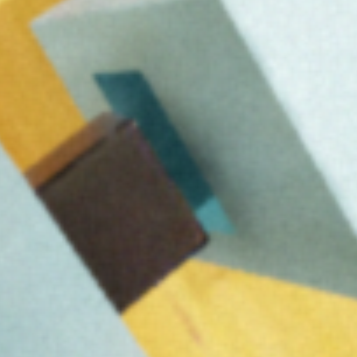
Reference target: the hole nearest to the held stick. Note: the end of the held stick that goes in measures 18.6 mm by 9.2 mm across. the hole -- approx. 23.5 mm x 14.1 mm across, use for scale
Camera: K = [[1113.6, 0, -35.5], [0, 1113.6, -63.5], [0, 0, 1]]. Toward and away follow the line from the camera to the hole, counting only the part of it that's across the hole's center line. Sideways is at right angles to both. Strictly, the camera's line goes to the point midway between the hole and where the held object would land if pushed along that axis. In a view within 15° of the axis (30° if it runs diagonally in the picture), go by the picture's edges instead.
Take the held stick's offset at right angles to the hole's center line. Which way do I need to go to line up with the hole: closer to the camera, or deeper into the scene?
Deeper into the scene.

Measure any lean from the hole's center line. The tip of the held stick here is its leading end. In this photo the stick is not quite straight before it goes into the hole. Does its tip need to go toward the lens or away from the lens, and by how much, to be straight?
Away from the lens, 11°

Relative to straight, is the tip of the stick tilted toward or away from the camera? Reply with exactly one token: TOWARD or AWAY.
TOWARD

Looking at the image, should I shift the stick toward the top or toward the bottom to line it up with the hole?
Shift it toward the top of the image.

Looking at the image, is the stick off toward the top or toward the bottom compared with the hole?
It's off toward the bottom of the image.

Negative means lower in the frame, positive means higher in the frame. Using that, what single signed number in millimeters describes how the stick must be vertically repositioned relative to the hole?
+1.9 mm
